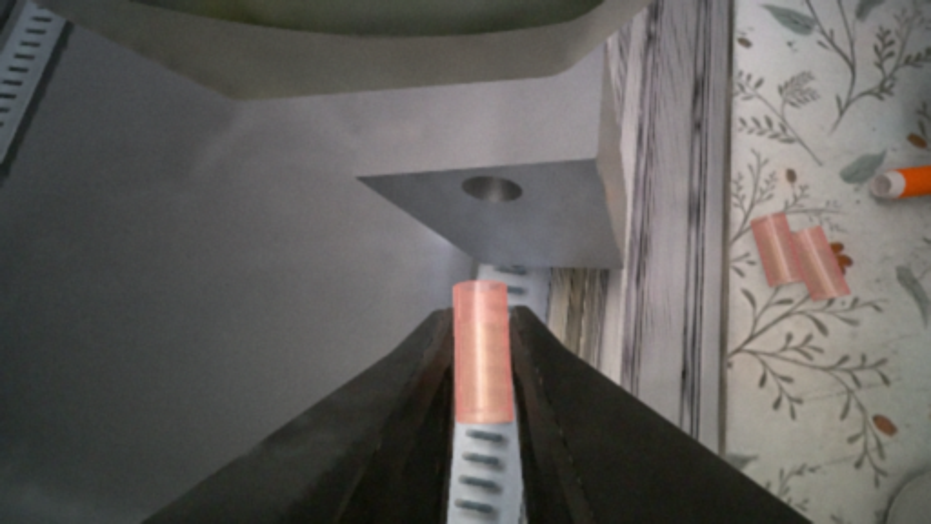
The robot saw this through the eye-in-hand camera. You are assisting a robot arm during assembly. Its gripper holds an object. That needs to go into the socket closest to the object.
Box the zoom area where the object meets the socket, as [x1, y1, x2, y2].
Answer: [270, 110, 630, 470]
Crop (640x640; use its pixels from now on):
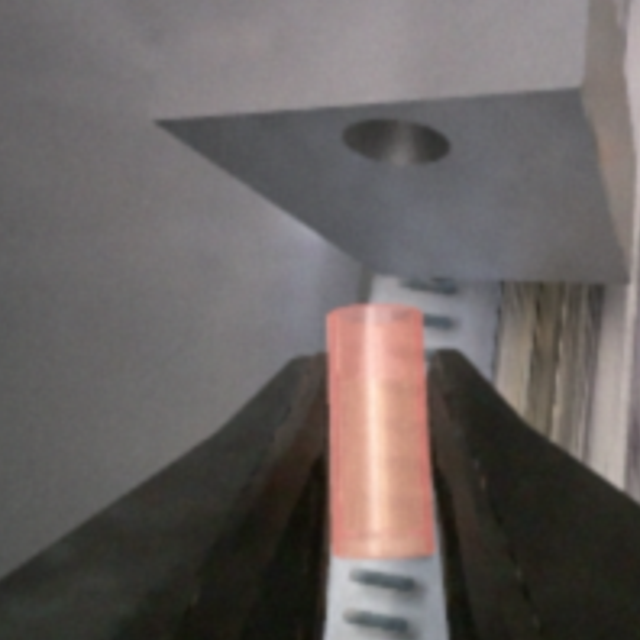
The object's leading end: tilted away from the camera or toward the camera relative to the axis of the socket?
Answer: away
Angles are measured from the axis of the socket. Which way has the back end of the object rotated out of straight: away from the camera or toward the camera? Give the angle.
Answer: Toward the camera, 4°
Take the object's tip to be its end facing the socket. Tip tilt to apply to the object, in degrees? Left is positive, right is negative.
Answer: -9°
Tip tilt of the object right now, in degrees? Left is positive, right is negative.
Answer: +9°
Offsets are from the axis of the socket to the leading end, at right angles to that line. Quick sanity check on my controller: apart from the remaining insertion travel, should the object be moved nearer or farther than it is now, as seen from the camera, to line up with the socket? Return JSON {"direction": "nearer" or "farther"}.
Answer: {"direction": "farther"}
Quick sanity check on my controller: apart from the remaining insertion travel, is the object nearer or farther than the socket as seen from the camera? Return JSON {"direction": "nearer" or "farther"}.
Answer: {"direction": "nearer"}
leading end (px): [374, 315]
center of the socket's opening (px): [395, 143]
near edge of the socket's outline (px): [398, 119]
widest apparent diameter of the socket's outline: 109 px
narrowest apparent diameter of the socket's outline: 44 px
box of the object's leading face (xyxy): [327, 303, 422, 325]
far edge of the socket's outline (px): [393, 163]
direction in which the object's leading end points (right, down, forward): [-0.02, -0.96, 0.28]
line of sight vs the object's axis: 77°
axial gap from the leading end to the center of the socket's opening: 30.1 mm
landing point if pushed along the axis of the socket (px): [397, 138]
